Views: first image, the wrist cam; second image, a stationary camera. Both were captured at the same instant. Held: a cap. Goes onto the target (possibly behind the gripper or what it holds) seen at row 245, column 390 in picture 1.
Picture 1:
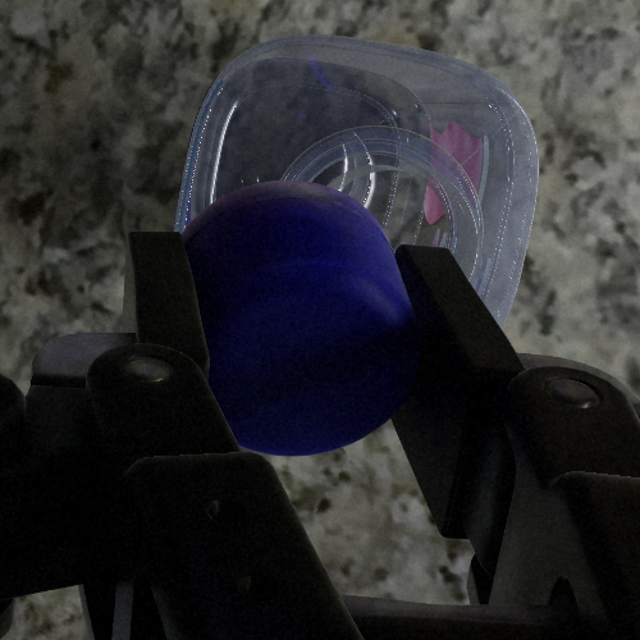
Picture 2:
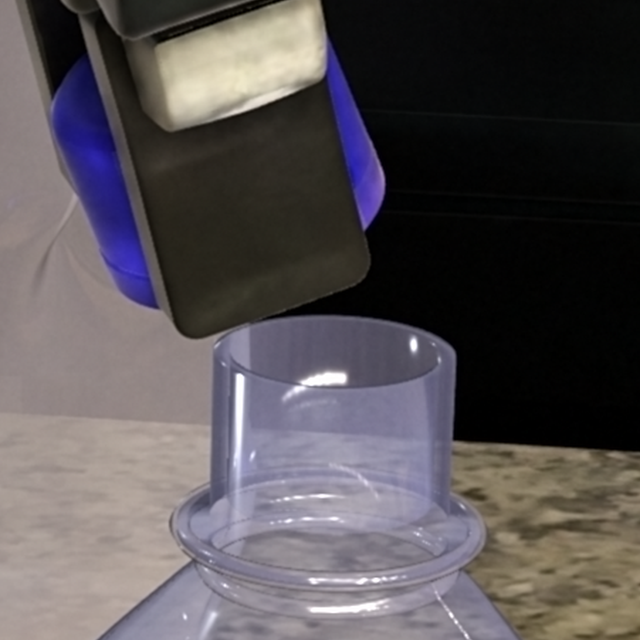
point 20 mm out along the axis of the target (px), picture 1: [413, 264]
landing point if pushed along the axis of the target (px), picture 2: [245, 308]
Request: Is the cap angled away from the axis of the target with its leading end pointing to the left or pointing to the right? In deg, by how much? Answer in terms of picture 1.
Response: left, 5 deg
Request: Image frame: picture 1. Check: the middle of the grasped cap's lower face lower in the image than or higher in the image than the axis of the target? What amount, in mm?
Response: lower, 4 mm
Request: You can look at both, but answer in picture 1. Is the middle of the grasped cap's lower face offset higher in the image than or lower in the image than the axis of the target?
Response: lower
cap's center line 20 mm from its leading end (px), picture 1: [299, 365]
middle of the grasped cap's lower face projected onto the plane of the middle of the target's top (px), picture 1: [275, 268]
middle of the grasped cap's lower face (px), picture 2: [248, 226]
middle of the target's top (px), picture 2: [334, 351]
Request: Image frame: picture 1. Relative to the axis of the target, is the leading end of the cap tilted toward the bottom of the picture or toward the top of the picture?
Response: up
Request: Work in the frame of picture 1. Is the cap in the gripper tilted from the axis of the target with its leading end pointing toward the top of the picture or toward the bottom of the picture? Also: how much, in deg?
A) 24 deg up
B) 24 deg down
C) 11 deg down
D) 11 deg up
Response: A
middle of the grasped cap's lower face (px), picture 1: [279, 277]
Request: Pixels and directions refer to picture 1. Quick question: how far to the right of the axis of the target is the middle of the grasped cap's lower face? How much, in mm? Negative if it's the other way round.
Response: -16
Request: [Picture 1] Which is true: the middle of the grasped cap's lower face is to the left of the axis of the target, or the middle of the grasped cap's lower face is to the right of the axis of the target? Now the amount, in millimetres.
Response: left, 16 mm
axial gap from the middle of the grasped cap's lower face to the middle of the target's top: 9 mm
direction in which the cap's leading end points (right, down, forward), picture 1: [0.03, -0.49, 0.87]
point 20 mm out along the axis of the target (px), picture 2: [341, 165]
